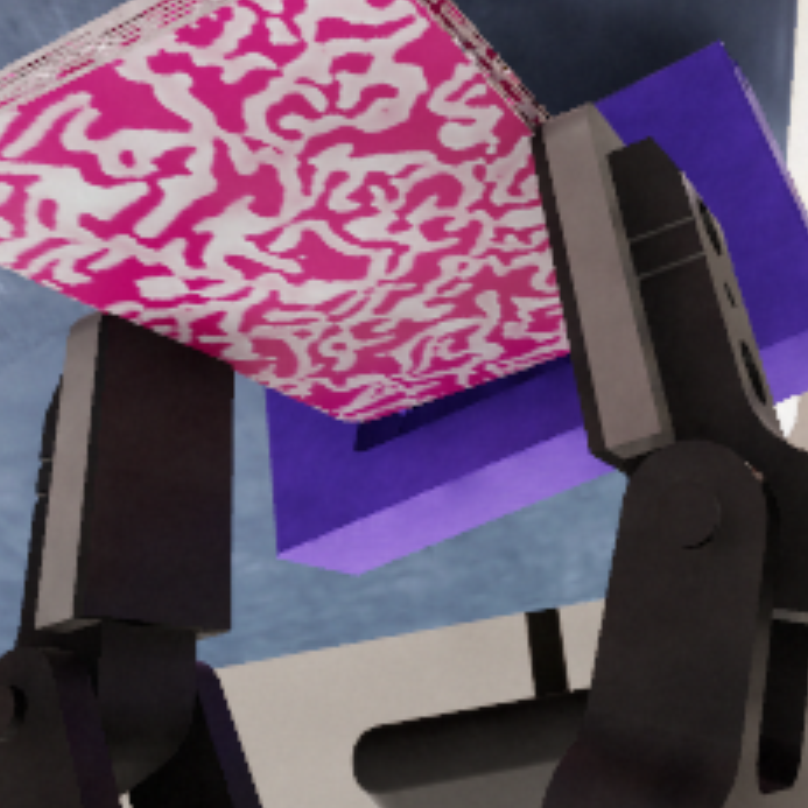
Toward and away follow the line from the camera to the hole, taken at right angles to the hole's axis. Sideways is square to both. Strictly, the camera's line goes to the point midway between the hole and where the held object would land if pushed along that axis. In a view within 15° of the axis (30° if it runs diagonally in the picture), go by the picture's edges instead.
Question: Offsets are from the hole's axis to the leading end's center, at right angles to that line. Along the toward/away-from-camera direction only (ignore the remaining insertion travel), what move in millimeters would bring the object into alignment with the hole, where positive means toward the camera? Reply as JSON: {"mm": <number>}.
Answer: {"mm": -2.9}
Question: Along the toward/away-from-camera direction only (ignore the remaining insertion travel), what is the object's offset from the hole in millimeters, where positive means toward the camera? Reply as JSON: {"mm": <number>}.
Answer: {"mm": 2.9}
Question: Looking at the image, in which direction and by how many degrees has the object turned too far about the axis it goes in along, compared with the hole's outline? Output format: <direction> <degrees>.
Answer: clockwise 4
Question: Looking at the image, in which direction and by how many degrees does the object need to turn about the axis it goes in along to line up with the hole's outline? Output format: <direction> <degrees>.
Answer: counterclockwise 4
